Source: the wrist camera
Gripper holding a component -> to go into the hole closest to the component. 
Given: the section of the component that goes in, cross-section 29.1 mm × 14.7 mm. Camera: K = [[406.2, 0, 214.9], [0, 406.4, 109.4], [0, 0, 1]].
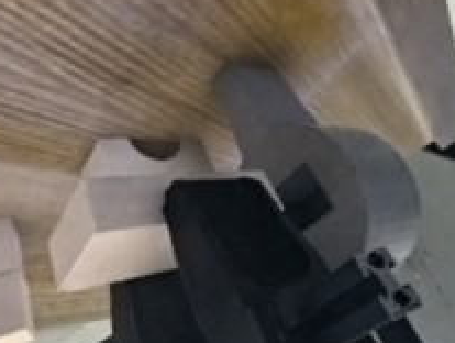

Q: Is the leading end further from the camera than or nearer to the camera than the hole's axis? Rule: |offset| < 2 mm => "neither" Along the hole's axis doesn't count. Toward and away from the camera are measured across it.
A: nearer
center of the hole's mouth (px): [289, 208]
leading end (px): [249, 213]
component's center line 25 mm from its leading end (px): [187, 222]
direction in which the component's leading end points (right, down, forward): [0.77, 0.06, 0.63]
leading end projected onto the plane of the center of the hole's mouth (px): [300, 206]
